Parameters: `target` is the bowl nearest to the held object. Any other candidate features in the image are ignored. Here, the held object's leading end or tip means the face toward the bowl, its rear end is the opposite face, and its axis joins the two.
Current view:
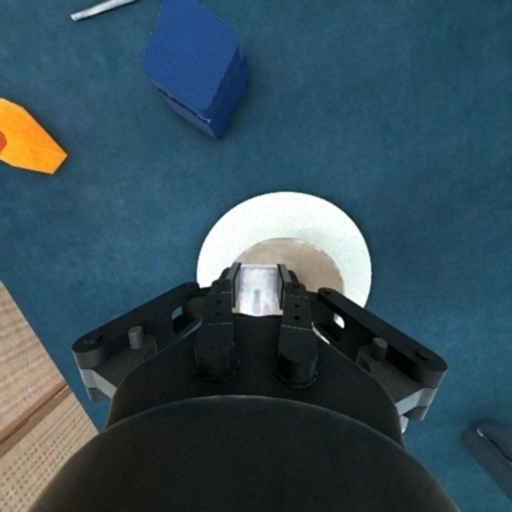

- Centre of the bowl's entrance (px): [282, 298]
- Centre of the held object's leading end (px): [257, 294]
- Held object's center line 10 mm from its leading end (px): [257, 299]
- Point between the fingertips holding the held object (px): [258, 276]
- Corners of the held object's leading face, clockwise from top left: [241, 263], [276, 264], [273, 325], [240, 323]
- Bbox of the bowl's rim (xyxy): [224, 240, 342, 348]
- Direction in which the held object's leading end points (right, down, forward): [0.03, -0.15, 0.99]
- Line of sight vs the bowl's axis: 27°
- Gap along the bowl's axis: 12 mm
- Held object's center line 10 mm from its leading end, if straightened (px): [257, 300]
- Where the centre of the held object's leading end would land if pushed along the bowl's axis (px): [258, 289]
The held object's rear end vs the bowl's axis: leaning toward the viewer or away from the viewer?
Toward
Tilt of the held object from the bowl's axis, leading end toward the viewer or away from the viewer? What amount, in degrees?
Away, 5°
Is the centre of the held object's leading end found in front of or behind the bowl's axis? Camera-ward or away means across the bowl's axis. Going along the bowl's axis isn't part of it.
In front
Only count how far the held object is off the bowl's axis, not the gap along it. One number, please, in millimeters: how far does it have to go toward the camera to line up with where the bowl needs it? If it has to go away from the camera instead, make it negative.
-11 mm
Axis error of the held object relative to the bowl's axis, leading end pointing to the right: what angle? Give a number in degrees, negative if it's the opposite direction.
-1
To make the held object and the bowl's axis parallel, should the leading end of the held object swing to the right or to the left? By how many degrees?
Right, 1°
